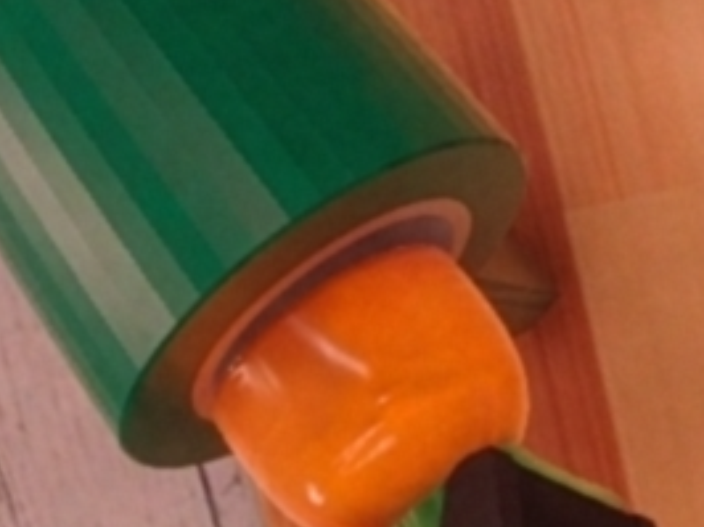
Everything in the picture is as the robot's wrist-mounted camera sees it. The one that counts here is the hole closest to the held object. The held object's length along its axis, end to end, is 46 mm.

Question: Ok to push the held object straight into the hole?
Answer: Not yet. Tilt the held object's rear end 3 degrees away from the camera, pivoting on its leading end. Shift the held object 2 mm right and 3 mm toward the camera. Then guide it straight in.
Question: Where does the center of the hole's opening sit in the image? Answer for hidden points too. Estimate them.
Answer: [335, 318]
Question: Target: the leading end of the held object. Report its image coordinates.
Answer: [331, 341]
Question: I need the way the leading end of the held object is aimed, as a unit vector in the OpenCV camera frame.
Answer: [-0.58, -0.73, 0.35]
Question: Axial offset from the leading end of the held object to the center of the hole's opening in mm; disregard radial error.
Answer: 1 mm
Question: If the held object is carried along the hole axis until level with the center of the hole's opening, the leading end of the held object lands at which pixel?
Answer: [325, 333]
